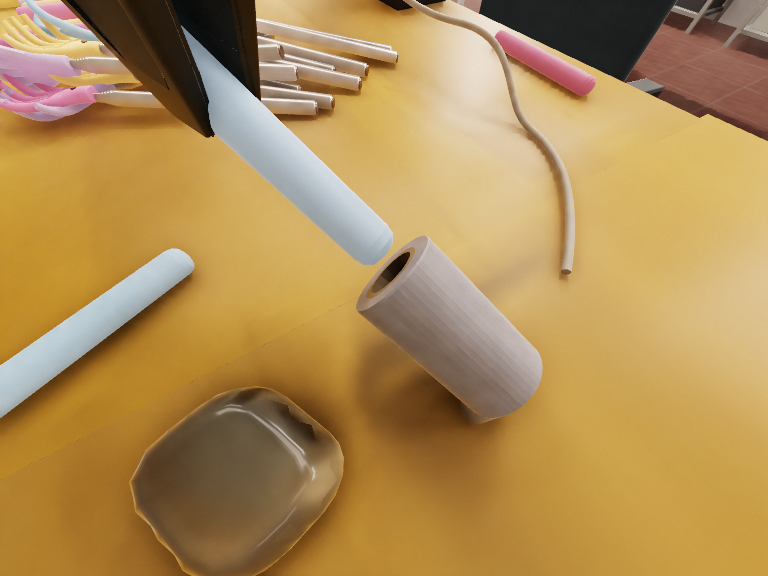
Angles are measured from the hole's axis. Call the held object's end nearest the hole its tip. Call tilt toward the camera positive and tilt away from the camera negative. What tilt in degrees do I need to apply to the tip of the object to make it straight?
-2°
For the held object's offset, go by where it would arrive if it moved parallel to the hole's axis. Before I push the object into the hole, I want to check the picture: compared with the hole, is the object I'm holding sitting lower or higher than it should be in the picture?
higher
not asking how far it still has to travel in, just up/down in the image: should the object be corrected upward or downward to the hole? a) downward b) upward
a
